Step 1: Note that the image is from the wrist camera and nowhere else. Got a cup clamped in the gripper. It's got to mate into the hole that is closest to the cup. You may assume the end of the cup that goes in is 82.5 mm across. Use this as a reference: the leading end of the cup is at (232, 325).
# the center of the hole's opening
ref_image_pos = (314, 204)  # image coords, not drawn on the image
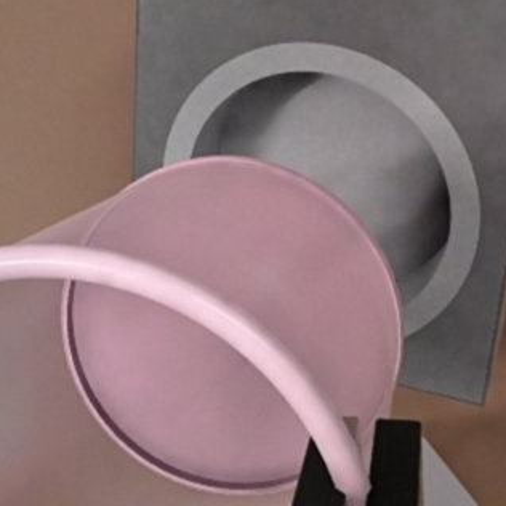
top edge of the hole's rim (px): (312, 71)
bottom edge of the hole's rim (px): (316, 325)
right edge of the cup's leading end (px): (404, 340)
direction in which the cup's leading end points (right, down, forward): [0.12, -0.14, 0.98]
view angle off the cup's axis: 25°
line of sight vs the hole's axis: 29°
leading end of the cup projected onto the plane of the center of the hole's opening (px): (319, 208)

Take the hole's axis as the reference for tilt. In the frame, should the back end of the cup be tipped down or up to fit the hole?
down

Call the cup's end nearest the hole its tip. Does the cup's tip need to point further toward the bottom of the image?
No

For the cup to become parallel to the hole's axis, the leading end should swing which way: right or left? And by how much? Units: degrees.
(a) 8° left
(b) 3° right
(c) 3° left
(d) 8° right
d

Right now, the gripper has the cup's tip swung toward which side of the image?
Left

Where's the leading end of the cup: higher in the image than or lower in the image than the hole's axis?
lower

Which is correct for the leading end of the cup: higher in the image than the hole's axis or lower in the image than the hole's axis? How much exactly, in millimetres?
1 mm lower
